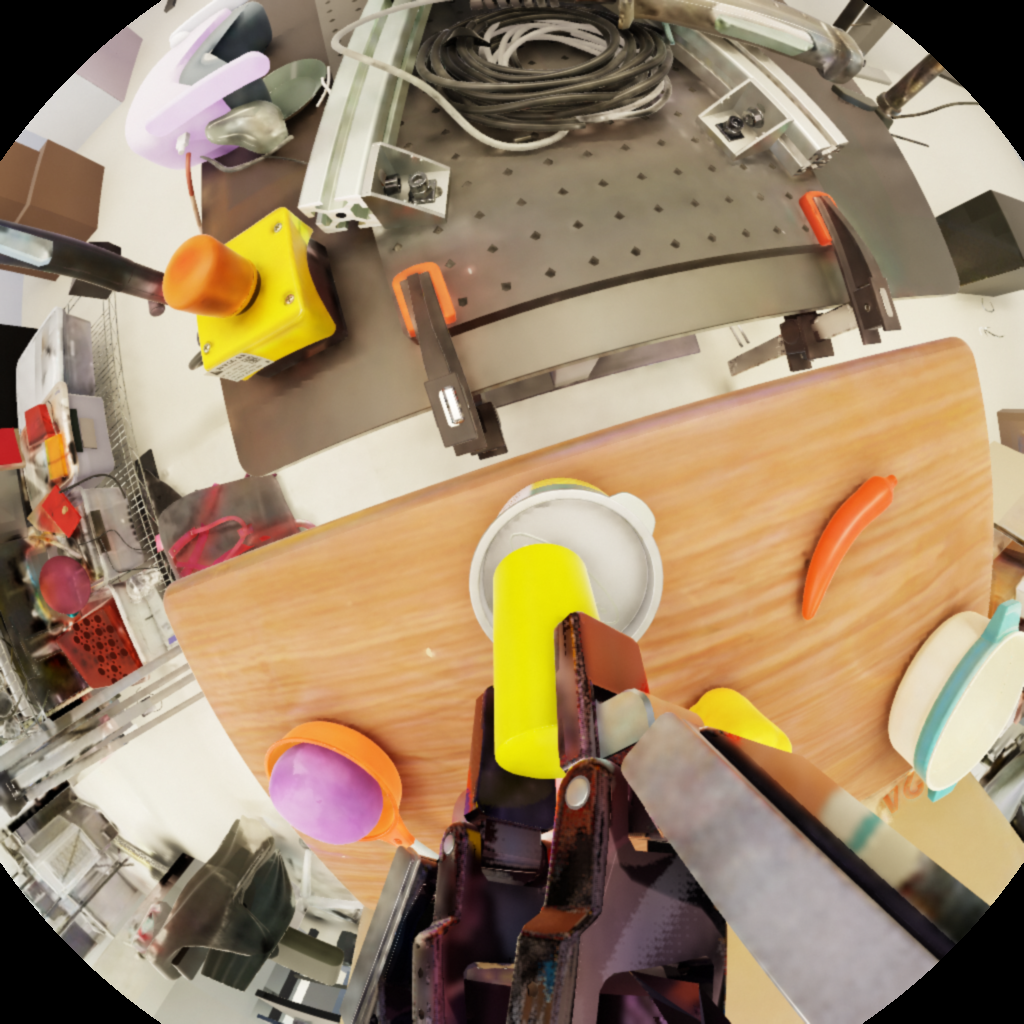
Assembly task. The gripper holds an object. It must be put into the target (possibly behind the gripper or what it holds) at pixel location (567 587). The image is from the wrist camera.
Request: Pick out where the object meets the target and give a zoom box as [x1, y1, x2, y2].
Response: [340, 420, 710, 790]
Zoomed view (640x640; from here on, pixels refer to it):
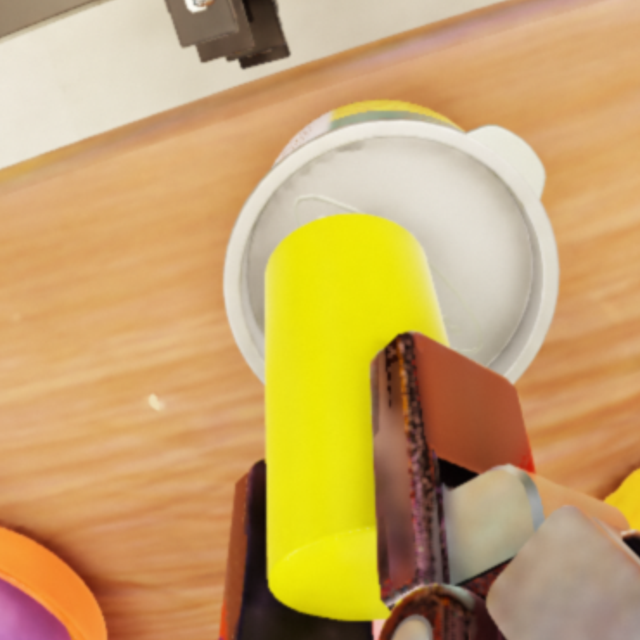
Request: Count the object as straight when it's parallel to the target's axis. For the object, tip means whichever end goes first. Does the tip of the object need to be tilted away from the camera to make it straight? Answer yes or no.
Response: yes
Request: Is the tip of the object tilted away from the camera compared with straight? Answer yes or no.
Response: no
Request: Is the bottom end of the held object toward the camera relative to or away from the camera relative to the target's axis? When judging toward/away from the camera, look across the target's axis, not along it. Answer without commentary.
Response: toward
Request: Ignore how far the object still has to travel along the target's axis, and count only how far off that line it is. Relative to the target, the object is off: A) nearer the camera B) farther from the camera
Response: A
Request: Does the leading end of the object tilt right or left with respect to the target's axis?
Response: left
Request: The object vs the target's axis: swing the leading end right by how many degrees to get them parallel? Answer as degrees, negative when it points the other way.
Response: 3
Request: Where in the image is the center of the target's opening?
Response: (393, 290)
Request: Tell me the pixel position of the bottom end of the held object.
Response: (346, 277)
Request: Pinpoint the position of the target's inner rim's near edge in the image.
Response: (380, 138)
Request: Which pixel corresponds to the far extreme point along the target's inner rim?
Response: (402, 423)
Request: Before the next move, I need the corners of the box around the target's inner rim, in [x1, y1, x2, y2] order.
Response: [240, 137, 542, 423]
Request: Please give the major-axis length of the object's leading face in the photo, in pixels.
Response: 163 px
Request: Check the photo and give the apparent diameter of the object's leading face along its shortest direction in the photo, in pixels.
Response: 120 px
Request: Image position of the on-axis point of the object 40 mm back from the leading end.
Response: (369, 460)
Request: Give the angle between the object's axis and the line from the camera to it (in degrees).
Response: 42°
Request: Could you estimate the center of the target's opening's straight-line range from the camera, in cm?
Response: 14.3 cm
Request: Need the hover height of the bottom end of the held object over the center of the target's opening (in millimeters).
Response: 7 mm
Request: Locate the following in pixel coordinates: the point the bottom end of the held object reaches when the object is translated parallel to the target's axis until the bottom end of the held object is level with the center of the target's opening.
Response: (346, 266)
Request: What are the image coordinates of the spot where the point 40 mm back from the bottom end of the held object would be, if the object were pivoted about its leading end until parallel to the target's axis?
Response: (345, 372)
